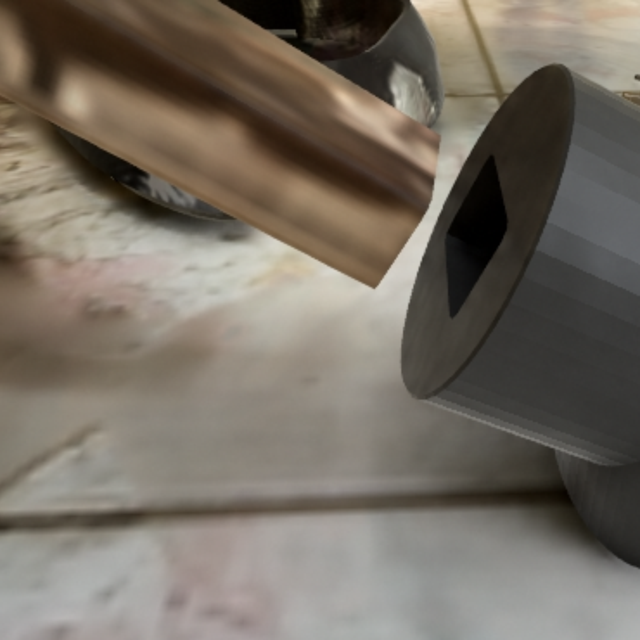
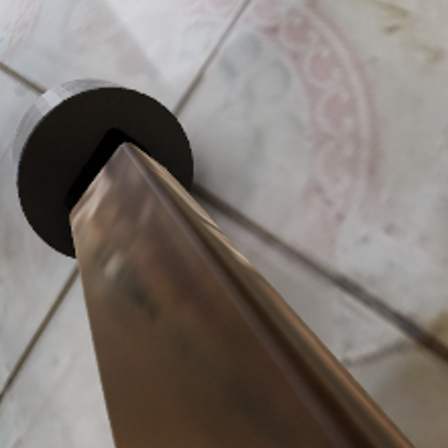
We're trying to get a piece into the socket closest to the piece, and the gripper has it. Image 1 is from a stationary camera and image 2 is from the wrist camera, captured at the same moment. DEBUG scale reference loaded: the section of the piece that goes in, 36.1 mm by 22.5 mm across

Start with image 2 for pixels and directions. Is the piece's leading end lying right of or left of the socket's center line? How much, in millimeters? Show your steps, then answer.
Leading end at (119, 195), socket at (109, 179)
Gap along the axis ≈ 13.6 mm
Pushed straight in, it lands at (110, 184)
Its miss has a component of 0.7 px right
Scale that way ≈ 2.5 px/mm
Offset = 0.7 / 2.5 = 0.3 mm
Answer: 0.3 mm right
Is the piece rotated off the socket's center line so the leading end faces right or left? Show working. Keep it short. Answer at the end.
Leading end at (119, 195)
50 mm back along its center line: (146, 253)
If it were straight, that would be at (165, 251)
The difference has a component of 19.4 px left
At about 3.53 px/mm, that's 19.4 / 3.53 = 5.5 mm
Its back end leans asin(5.5 / 50) = 6° that way, so its leading end points right
Answer: right
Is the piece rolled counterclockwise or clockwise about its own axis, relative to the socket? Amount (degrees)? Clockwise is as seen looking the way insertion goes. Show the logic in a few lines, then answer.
Across its leading end, its midline runs from (90, 233) to (148, 156)
Matched to the socket, that would run from (92, 234) to (147, 154)
So it's rolled about 2° clockwise
Answer: 2 degrees clockwise
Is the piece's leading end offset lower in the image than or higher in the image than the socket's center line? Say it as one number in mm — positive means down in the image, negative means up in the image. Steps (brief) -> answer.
Leading end at (119, 195), socket at (109, 179)
Gap along the axis ≈ 13.6 mm
Pushed straight in, it lands at (110, 184)
Its miss has a component of 5.3 px down in the image
Scale that way ≈ 2.45 px/mm
Offset = 5.3 / 2.45 = 2.2 mm
Answer: 2.2
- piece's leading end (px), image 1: (409, 208)
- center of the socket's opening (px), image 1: (472, 232)
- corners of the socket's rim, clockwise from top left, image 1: (492, 149), (509, 228), (450, 325), (444, 235)
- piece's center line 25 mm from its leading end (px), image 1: (296, 142)
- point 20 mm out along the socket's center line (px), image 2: (122, 195)
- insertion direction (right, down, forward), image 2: [-0.36, -0.31, 0.88]
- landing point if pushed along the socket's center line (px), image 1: (468, 234)
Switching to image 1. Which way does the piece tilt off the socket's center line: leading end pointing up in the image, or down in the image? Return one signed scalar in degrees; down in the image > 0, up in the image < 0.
6
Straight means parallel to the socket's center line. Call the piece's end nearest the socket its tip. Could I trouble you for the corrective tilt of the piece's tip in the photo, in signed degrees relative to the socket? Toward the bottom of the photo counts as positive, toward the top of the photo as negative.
-6°
